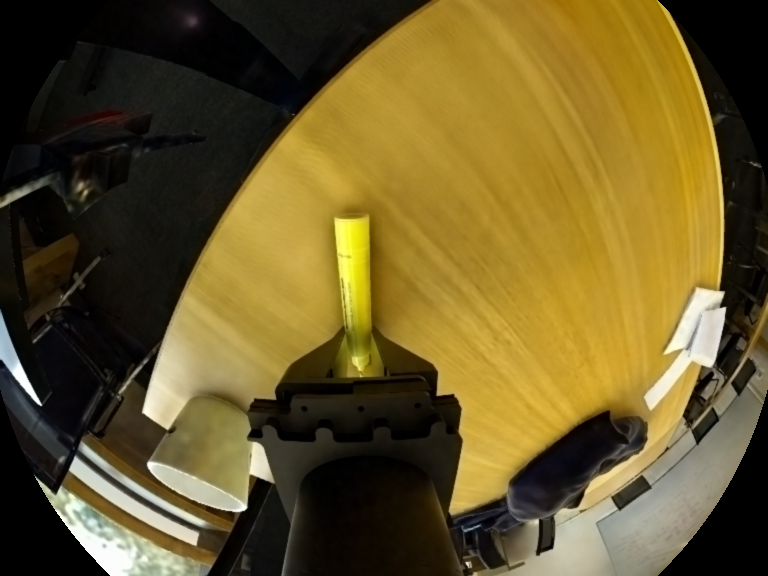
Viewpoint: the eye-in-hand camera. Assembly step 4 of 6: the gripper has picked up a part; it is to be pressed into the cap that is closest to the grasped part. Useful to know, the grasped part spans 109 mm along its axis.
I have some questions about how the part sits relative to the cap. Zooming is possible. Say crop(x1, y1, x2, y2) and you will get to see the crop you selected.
crop(310, 330, 410, 430)
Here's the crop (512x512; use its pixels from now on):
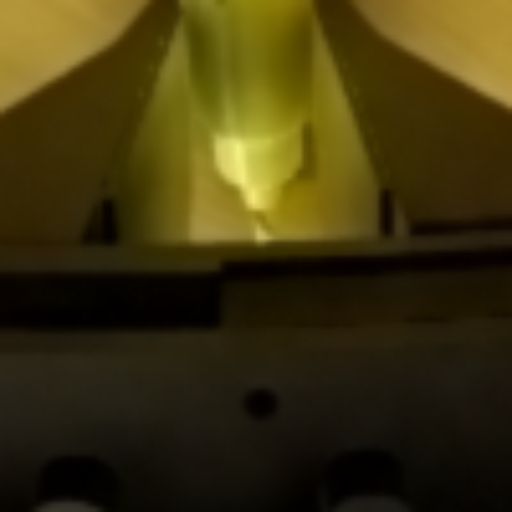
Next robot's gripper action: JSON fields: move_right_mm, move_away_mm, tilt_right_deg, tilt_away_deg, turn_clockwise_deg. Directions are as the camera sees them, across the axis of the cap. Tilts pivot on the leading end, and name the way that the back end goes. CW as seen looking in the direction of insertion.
{"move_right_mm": 6.4, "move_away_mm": -0.1, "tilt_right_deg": 0, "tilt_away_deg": -1, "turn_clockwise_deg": 0}
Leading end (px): (263, 207)
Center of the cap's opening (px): (309, 208)
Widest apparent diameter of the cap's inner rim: 90 px
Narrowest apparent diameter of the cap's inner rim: 62 px
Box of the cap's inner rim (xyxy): [264, 177, 354, 240]
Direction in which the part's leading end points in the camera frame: [0.01, 0.89, 0.45]
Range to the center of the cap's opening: 19.9 cm
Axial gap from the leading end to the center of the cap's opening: 0.7 mm
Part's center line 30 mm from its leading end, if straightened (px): (248, 40)
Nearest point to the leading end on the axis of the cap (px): (309, 204)
